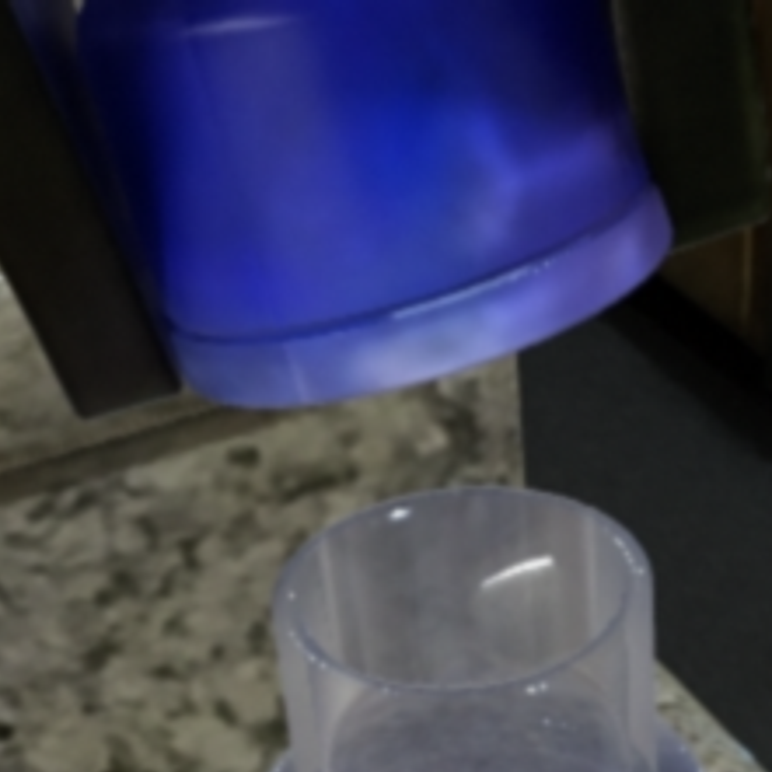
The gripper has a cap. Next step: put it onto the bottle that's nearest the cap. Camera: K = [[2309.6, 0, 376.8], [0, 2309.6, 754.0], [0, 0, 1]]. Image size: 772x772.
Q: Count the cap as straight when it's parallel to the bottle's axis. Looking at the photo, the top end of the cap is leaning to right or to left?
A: left
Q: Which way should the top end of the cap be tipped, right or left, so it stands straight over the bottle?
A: It should be tipped right.
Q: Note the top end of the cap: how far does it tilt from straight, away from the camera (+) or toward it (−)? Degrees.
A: 11°
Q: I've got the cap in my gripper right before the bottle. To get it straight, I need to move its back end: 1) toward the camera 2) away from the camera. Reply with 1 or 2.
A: 1
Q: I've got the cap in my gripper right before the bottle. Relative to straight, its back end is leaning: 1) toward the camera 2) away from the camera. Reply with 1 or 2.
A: 2
